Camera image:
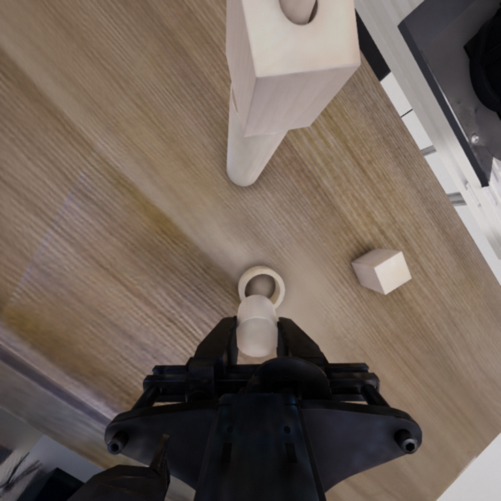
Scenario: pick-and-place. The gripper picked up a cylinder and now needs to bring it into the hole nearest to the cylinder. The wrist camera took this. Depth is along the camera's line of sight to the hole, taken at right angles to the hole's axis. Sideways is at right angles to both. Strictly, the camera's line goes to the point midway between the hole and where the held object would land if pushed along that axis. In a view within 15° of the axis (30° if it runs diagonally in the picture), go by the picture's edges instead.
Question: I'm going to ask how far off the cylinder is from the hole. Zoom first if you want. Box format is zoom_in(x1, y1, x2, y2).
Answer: zoom_in(190, 250, 310, 370)
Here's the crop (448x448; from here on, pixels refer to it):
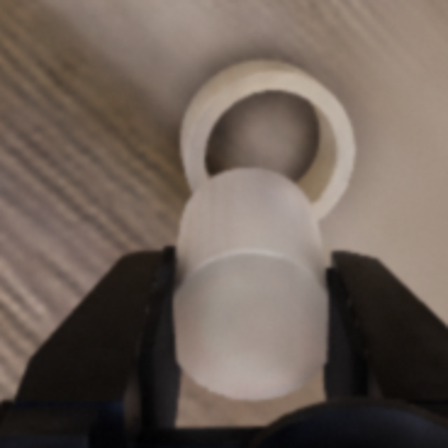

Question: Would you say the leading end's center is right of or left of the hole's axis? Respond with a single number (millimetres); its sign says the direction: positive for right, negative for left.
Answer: -12

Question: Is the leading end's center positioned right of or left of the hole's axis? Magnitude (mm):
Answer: 12 mm left

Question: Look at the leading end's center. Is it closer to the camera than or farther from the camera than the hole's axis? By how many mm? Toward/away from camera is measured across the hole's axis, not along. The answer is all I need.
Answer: 5 mm farther

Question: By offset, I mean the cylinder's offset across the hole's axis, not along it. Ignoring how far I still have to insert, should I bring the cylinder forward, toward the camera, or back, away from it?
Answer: I should bring it forward.

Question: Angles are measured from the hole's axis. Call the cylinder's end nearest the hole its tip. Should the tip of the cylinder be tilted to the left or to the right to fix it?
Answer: The tip should be tilted to the left.

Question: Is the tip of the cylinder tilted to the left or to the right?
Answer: The tip is tilted to the right.

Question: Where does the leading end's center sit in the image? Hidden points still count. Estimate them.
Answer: (249,230)

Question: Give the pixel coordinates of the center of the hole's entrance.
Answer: (272,156)

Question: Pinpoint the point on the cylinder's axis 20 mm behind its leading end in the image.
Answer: (250,288)

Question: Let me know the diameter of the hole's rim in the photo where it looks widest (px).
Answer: 137

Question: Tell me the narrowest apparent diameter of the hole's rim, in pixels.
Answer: 128

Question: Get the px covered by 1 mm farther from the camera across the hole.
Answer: 3.9

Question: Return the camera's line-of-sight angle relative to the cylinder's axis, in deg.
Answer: 31

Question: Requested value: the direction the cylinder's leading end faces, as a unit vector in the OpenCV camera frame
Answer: [0.02, -0.20, 0.98]

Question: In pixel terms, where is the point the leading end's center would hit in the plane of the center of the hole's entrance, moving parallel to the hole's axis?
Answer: (235,197)
